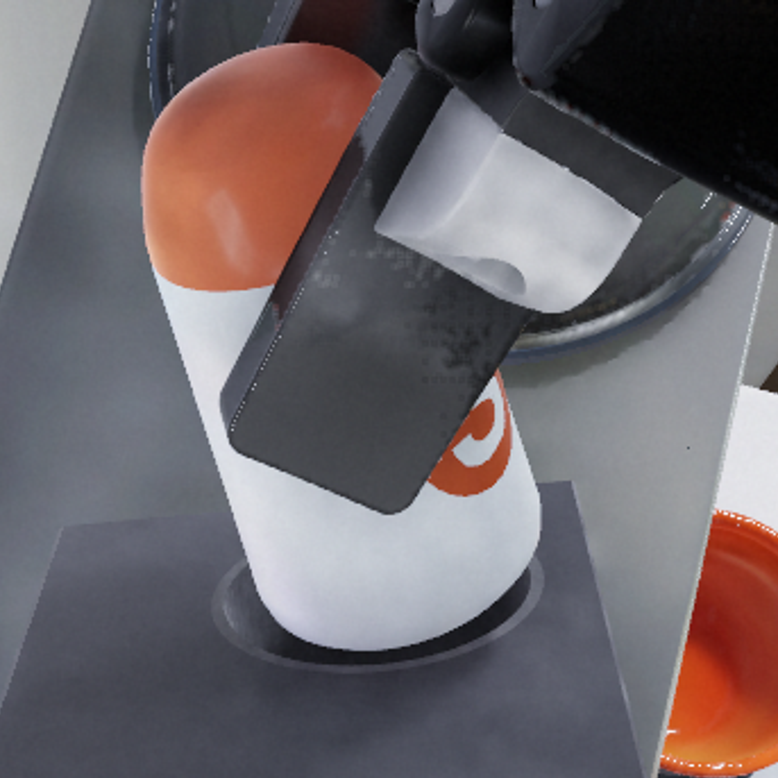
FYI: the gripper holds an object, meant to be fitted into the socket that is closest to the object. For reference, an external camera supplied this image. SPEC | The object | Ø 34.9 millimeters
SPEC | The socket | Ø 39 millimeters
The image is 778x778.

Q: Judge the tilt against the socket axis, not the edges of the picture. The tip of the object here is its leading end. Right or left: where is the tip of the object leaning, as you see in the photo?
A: right
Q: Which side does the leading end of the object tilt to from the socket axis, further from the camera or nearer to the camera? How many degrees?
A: 12 degrees further
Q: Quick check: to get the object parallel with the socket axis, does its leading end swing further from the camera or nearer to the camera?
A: nearer
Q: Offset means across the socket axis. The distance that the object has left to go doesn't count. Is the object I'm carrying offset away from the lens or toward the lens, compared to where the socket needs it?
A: It's offset toward the lens.
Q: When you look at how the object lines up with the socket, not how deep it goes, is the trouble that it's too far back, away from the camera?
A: No
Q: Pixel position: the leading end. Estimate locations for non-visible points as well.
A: [402, 562]
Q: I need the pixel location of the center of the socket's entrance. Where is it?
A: [375, 587]
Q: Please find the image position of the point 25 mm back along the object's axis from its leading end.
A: [346, 387]
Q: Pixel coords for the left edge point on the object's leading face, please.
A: [272, 595]
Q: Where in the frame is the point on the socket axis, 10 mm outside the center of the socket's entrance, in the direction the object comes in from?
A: [369, 514]
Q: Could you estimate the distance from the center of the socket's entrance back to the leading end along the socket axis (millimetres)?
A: 7
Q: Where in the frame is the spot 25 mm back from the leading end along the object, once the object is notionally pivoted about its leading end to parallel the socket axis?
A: [386, 358]
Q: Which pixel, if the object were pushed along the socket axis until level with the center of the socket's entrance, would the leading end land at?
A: [407, 613]
